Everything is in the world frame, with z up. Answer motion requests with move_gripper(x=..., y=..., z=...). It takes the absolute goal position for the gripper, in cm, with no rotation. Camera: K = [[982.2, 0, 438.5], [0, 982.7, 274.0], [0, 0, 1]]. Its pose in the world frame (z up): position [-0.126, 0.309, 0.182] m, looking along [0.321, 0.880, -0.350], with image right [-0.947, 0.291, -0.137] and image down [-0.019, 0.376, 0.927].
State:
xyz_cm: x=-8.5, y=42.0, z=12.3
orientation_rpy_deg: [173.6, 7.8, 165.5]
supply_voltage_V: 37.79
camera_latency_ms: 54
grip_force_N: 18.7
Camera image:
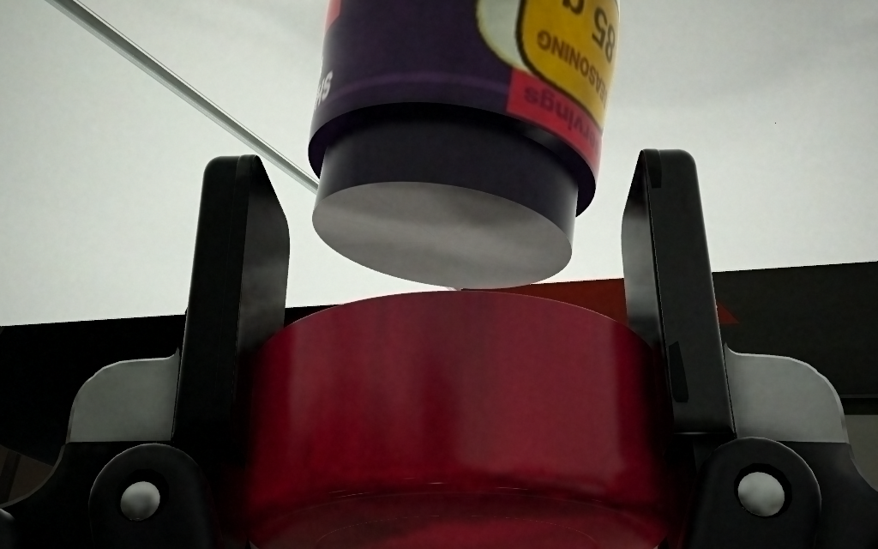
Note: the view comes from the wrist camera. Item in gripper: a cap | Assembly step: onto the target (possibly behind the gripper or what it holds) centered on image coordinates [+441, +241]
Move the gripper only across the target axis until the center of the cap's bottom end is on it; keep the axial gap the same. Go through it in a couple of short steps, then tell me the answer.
Now at x=-8.5, y=42.0, z=12.3
Move by x=1.3, y=2.2, z=0.0
x: -8.5 + 1.3 = -7.2
y: 42.0 + 2.2 = 44.2
z: 12.3 + 0.0 = 12.3
Answer: move_gripper(x=-7.2, y=44.2, z=12.3)
